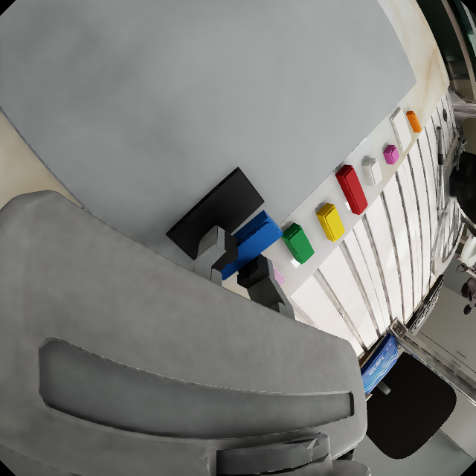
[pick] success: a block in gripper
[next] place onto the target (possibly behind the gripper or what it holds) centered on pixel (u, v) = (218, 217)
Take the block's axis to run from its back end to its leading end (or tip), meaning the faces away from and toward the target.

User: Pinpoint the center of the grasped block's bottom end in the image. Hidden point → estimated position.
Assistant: [241, 242]

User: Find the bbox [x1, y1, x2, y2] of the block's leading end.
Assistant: [204, 209, 278, 270]

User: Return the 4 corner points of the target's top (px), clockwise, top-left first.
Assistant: [167, 235], [239, 168], [264, 202], [199, 264]

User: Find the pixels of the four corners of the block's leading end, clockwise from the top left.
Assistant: [204, 258], [263, 209], [278, 226], [222, 270]

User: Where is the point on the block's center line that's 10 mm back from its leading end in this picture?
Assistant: [244, 252]

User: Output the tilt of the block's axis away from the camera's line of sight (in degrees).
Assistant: 36

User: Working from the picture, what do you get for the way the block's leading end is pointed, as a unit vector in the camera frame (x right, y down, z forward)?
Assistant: [-0.15, -0.55, 0.82]

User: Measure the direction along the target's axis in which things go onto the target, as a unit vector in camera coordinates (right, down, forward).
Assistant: [-0.37, -0.33, 0.87]

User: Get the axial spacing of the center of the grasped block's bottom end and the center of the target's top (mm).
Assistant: 16.6

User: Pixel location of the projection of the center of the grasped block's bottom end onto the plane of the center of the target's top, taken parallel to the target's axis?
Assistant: [232, 234]

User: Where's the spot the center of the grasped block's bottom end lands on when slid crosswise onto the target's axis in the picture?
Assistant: [226, 224]

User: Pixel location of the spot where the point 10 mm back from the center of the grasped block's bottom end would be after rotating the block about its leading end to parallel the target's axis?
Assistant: [247, 248]

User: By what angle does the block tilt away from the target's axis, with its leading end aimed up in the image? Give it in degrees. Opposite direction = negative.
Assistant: 13

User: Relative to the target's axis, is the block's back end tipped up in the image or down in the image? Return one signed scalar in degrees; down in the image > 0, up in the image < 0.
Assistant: 13

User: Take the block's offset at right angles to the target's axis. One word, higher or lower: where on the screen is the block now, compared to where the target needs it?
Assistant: lower

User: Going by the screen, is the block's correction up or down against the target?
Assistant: The correction is up on the screen.

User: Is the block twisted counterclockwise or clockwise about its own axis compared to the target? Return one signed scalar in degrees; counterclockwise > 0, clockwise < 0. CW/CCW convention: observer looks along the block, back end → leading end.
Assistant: 6

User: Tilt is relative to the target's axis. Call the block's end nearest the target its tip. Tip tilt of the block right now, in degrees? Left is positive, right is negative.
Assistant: -12°

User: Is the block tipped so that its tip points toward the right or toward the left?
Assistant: Its tip points toward the right.

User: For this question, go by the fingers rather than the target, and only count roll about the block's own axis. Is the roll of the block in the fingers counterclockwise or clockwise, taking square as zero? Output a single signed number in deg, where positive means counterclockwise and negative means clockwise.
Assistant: -8

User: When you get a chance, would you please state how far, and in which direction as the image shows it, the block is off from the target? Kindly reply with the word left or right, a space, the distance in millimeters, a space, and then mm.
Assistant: right 9.3 mm
